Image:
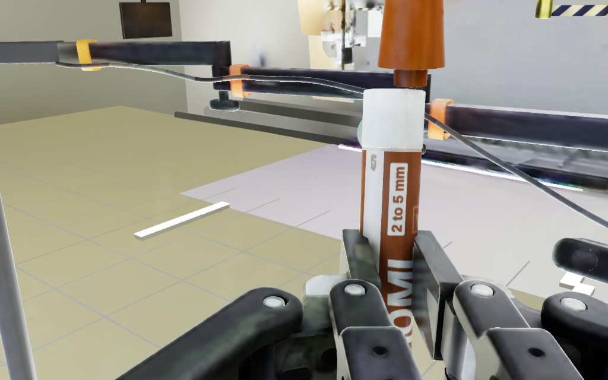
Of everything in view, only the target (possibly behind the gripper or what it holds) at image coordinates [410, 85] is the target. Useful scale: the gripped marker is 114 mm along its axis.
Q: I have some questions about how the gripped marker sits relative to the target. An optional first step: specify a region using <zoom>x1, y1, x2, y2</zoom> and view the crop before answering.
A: <zoom>320, 50, 480, 210</zoom>
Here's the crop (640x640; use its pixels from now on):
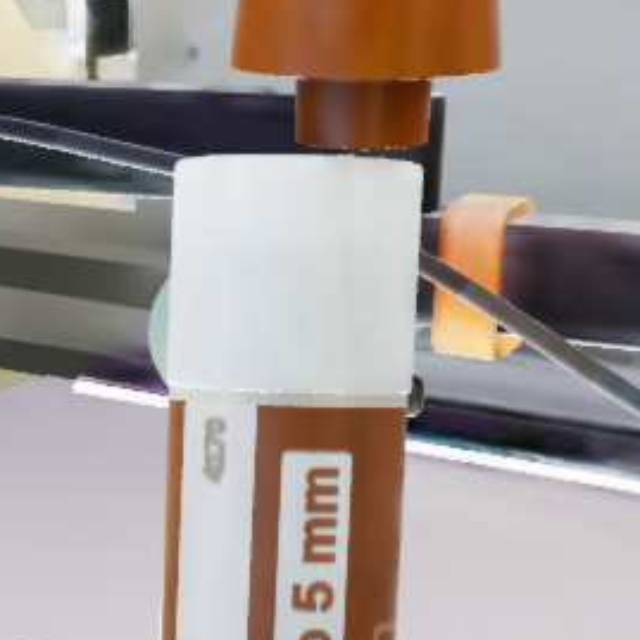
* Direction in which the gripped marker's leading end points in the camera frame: [0.03, -0.99, -0.11]

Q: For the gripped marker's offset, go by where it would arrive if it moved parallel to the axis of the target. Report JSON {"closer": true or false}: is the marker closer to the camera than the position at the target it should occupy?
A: {"closer": false}

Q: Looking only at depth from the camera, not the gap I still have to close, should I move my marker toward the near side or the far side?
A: Toward the near side.
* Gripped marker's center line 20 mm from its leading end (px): [285, 436]
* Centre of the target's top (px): [361, 141]

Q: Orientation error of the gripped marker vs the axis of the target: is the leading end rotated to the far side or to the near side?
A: Far side

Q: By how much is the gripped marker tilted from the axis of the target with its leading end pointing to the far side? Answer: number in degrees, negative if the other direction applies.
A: 12
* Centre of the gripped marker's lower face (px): [298, 163]
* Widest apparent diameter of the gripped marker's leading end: 247 px
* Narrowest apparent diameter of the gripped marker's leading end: 18 px
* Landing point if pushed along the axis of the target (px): [299, 134]
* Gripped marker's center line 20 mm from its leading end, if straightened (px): [289, 428]
